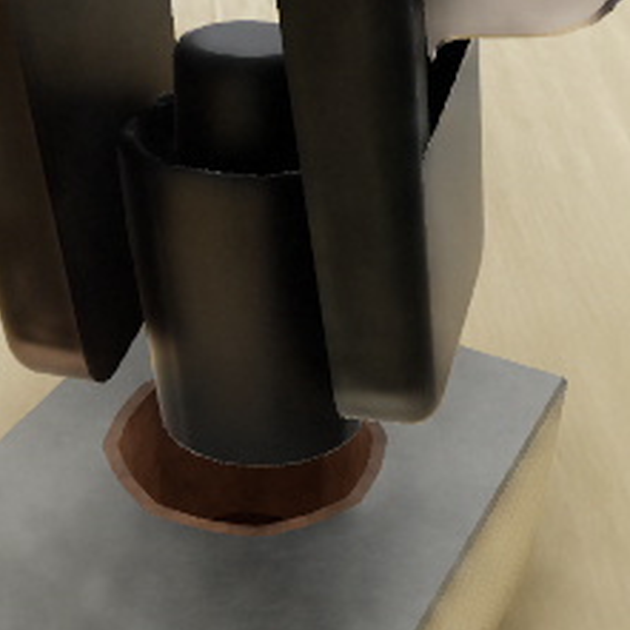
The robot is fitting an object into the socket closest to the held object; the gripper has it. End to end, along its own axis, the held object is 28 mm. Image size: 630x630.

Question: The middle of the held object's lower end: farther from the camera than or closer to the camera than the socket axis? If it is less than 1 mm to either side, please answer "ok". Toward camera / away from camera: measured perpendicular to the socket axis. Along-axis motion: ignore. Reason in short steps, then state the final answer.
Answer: Leading end at (264, 412), socket at (247, 441)
Gap along the axis ≈ 5.1 mm
Pushed straight in, it lands at (264, 462)
Its miss has a component of 21.5 px closer to the camera
Scale that way ≈ 7.86 px/mm
Offset = 21.5 / 7.86 = 2.7 mm
Answer: closer
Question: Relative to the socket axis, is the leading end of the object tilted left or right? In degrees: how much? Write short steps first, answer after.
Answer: Leading end at (264, 412)
20 mm back along its center line: (253, 163)
If it were straight, that would be at (264, 177)
The difference has a component of 10.9 px left
At about 14.78 px/mm, that's 10.9 / 14.78 = 0.7 mm
Its back end leans asin(0.7 / 20) = 2° that way, so its leading end points right
Answer: right, 2 deg
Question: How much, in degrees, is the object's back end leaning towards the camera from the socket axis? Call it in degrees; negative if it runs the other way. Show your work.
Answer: If it were straight, the object would be seen about 52° from end-on
It's seen about 58° from end-on
Its back end leans 58 - 52 = 6° farther from the camera, so its leading end points closer to the camera
Answer: -6
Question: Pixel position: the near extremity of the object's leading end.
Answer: (264, 469)
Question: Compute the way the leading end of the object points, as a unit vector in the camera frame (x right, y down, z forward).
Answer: [-0.05, 0.78, 0.62]
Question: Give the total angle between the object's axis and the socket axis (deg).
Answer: 7 deg
